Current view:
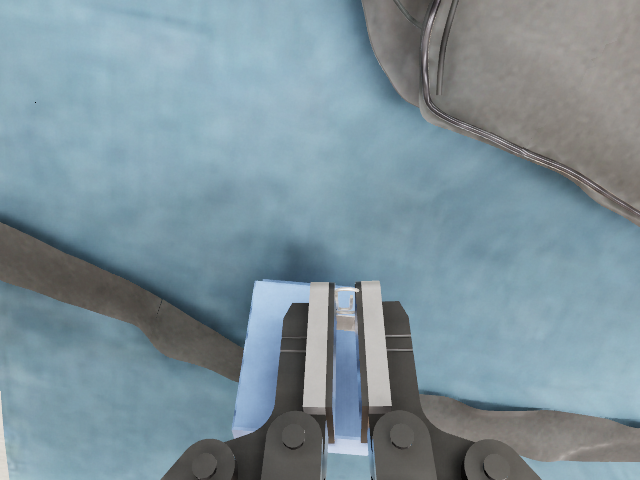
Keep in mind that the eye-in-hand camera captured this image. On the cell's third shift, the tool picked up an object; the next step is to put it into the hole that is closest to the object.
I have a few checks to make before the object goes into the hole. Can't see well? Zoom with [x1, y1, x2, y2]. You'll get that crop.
[280, 230, 420, 370]
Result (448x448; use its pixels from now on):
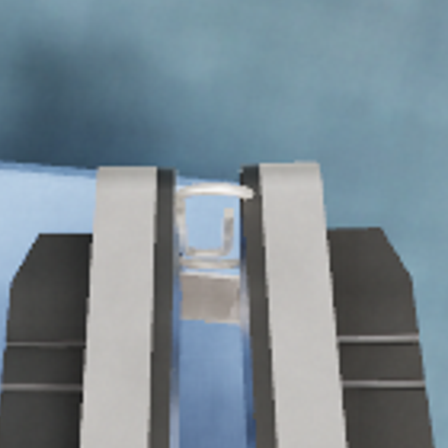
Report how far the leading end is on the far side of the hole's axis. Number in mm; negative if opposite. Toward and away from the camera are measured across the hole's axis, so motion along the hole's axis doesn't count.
-1
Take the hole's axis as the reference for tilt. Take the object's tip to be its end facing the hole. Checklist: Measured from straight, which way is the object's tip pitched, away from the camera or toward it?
The tip is pitched 15° away from the camera.
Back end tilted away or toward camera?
toward
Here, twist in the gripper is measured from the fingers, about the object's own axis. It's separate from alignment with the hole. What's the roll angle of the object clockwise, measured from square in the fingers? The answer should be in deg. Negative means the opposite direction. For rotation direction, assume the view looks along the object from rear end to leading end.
1
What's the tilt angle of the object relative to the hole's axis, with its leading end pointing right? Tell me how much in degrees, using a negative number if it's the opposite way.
3
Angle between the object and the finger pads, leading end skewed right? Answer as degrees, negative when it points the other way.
0
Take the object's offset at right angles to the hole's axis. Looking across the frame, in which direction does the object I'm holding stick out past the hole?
To the right.
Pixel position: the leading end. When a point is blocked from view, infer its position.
(209, 265)
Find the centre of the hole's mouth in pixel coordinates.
(192, 295)
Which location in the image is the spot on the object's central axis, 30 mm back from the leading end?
(209, 187)
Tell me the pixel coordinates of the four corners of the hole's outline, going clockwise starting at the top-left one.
(138, 270), (248, 280), (247, 321), (135, 311)
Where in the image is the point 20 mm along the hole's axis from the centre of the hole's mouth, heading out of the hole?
(215, 207)
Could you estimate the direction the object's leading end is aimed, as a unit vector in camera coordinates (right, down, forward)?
[0.05, 0.35, 0.94]
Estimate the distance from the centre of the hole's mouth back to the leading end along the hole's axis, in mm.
11 mm
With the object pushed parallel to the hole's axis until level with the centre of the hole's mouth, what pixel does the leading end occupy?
(197, 310)
